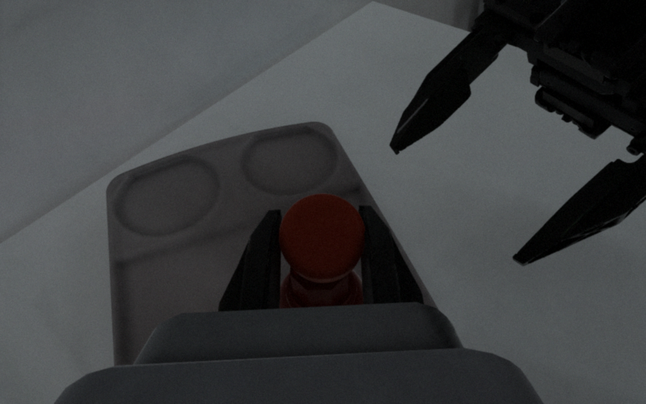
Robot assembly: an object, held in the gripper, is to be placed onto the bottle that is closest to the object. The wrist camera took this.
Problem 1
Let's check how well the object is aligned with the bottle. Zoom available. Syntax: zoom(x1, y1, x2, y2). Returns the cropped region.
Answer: zoom(260, 170, 410, 320)
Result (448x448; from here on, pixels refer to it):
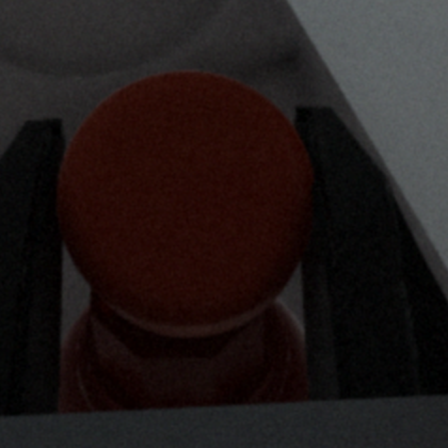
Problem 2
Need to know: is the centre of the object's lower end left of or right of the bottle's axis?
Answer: right
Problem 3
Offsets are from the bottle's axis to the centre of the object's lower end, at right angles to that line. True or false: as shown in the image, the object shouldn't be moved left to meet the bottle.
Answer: False
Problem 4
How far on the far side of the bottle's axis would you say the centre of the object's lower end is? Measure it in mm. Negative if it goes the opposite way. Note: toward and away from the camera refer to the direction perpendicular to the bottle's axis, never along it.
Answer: 3.0
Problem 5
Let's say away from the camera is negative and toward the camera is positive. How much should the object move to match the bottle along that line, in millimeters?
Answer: +3.0 mm
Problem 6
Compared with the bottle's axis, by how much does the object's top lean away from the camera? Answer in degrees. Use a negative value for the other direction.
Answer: -24
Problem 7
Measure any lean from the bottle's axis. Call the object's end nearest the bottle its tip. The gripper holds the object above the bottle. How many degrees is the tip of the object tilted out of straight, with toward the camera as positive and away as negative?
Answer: -24°
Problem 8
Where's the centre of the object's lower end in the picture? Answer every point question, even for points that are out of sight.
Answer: (188, 219)
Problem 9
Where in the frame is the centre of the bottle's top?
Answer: (177, 278)
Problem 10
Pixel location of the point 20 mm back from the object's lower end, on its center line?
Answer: (185, 191)
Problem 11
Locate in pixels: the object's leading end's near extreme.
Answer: (198, 337)
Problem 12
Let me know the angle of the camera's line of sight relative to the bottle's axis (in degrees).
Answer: 31 deg
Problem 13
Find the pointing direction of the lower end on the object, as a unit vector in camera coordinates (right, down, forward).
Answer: [0.02, 0.26, 0.96]
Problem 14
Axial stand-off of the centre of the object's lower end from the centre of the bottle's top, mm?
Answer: 9.7 mm
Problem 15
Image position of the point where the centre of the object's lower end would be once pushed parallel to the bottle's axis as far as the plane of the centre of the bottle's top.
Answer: (191, 258)
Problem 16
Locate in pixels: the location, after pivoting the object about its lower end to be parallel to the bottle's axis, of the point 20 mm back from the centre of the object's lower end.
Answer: (183, 126)
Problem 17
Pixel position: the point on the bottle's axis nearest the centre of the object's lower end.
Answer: (174, 239)
